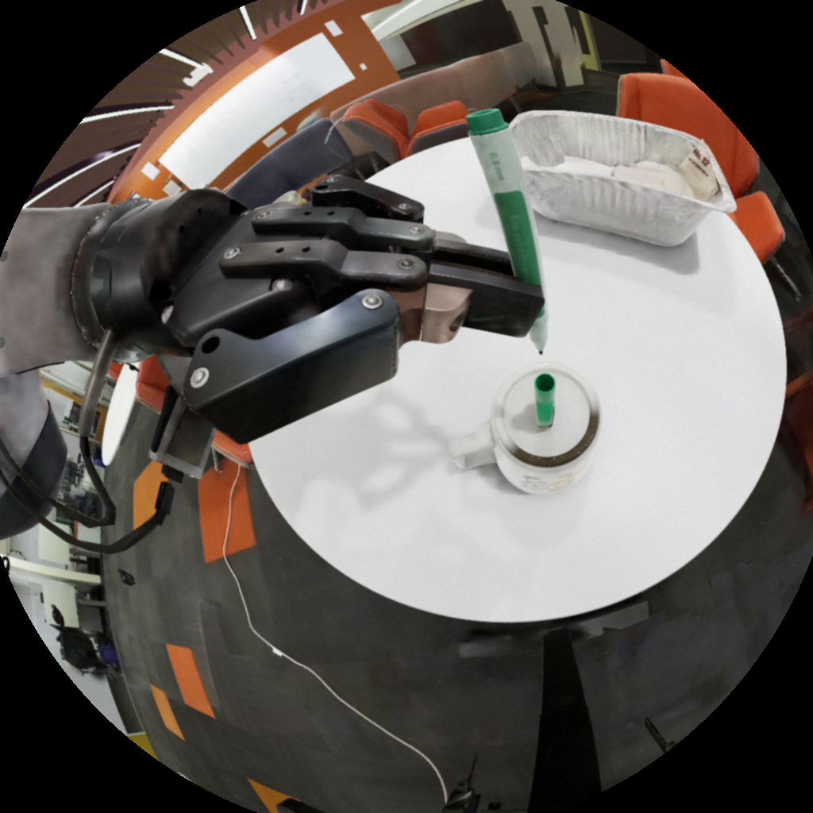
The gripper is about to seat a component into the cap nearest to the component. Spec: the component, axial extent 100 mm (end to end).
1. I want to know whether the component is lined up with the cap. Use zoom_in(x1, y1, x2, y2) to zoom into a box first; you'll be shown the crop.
zoom_in(460, 290, 580, 410)
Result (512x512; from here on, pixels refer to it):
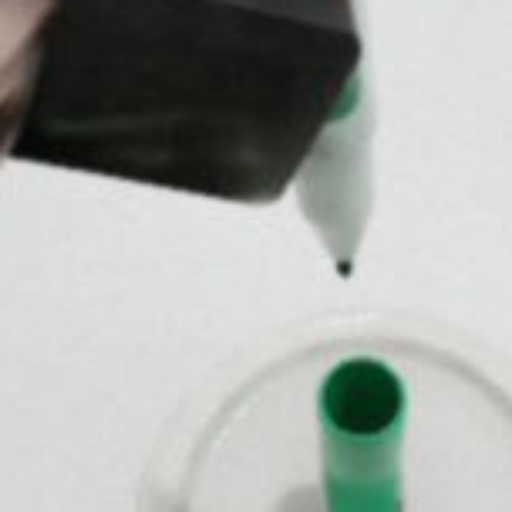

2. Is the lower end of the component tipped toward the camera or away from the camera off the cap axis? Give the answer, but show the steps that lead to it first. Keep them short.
If it were straight, the component would be seen about 29° from end-on
It's seen about 36° from end-on
Its tail end leans 36 - 29 = 7° away from the camera, so its lower end points toward the camera
So: toward

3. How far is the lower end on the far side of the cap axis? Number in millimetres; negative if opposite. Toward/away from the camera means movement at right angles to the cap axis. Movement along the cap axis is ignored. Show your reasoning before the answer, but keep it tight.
Lower end at (345, 280), cap at (361, 397)
Gap along the axis ≈ 15.3 mm
Pushed straight in, it lands at (348, 344)
Its miss has a component of 52.7 px away from the camera
Scale that way ≈ 7.98 px/mm
Offset = 52.7 / 7.98 = 6.6 mm
So: +6.6
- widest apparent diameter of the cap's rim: 80 px
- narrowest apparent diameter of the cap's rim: 75 px
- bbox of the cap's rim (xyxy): [321, 359, 401, 435]
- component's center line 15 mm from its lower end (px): (335, 187)
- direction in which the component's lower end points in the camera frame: [0.42, 0.45, 0.79]
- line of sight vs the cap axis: 24 degrees
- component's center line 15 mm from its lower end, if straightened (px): (342, 203)
